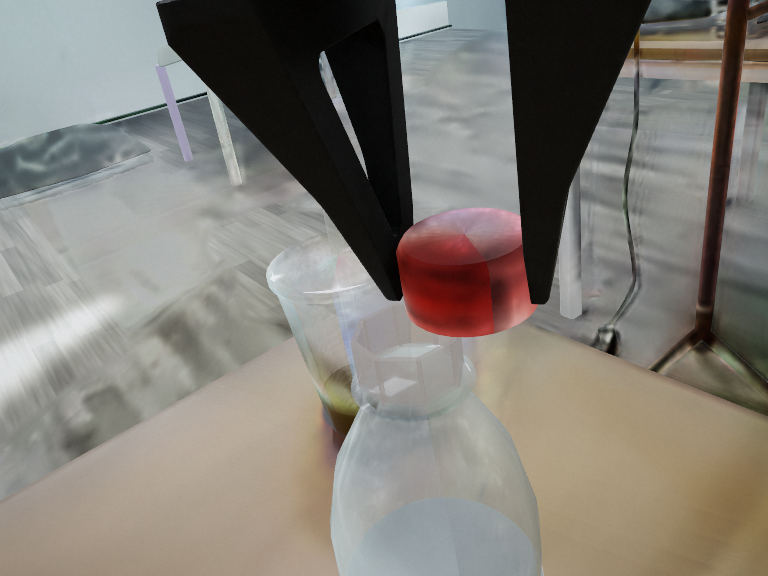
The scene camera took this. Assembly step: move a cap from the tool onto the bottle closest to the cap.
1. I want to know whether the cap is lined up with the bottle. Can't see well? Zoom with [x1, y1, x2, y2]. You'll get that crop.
[250, 10, 710, 470]
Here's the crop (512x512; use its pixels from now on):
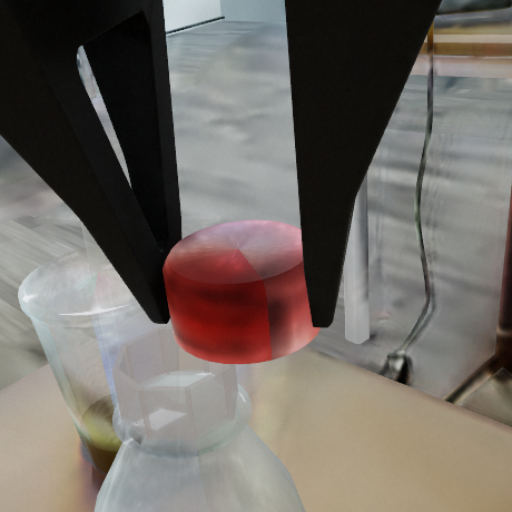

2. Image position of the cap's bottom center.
(246, 321)

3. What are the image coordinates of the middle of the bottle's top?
(173, 356)

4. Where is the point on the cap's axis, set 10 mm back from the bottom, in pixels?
(241, 280)

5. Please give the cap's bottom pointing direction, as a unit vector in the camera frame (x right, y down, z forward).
[0.17, 0.86, 0.48]

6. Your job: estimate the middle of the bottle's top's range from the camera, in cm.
15.7 cm

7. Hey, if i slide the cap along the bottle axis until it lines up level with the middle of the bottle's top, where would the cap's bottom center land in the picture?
(248, 342)

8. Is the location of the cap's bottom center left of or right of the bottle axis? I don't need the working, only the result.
Right

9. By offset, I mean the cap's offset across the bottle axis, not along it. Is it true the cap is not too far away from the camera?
No
